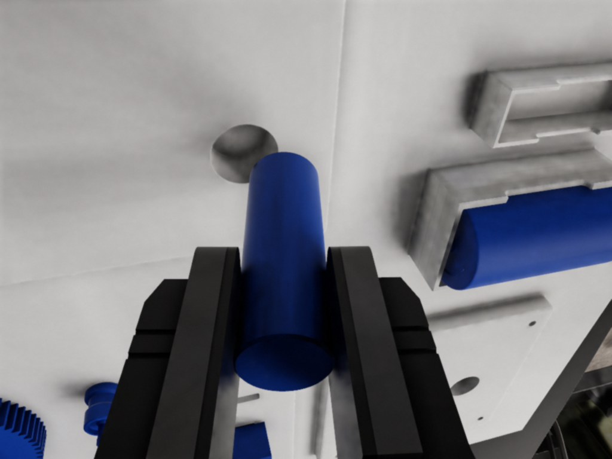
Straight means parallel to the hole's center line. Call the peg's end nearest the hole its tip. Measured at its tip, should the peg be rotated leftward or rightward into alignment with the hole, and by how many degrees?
Leftward, 13°
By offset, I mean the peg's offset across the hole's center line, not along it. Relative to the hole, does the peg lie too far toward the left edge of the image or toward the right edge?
It lies too far toward the right edge.
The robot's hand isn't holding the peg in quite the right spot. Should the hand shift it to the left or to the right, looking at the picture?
It should shift it to the left.
